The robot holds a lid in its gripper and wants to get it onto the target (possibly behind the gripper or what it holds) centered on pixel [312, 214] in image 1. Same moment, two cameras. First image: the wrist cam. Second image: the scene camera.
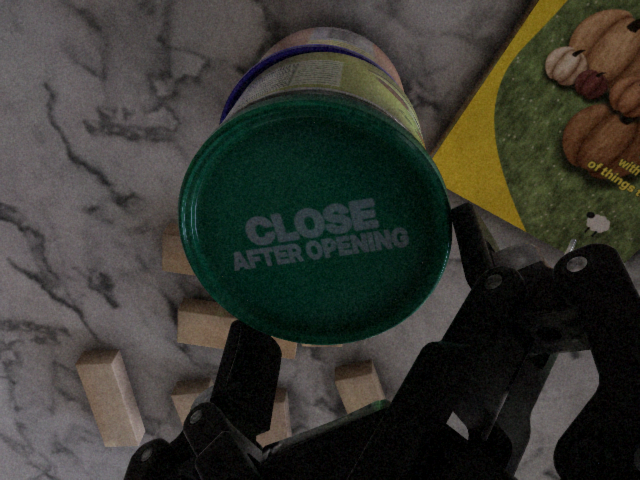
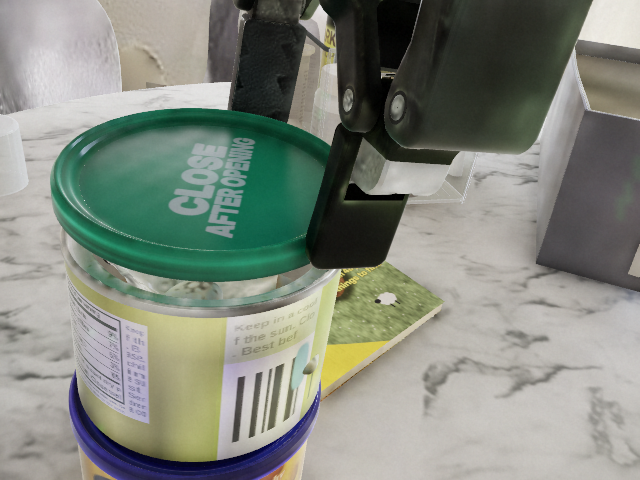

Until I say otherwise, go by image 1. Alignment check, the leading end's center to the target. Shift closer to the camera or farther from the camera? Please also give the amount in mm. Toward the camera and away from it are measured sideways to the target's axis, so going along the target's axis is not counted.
Farther, 0.6 mm
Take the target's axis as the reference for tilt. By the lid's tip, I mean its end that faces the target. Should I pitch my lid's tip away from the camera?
Yes.
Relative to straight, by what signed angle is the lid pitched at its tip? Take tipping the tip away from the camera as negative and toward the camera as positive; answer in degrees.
+2°
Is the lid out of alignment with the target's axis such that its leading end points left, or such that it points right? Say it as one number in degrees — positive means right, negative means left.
+3
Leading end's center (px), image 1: (314, 227)
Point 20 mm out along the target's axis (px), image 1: (308, 241)
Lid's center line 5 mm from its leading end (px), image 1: (312, 234)
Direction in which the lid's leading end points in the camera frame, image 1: [0.12, -0.49, 0.86]
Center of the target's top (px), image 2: (210, 222)
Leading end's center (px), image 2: (211, 189)
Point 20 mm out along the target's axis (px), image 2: (212, 162)
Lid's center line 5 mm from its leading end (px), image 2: (212, 174)
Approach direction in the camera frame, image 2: [-0.12, 0.85, 0.51]
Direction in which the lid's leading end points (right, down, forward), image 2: [-0.13, 0.82, 0.56]
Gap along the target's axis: 10.5 mm
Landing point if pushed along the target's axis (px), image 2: (211, 220)
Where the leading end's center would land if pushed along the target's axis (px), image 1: (316, 213)
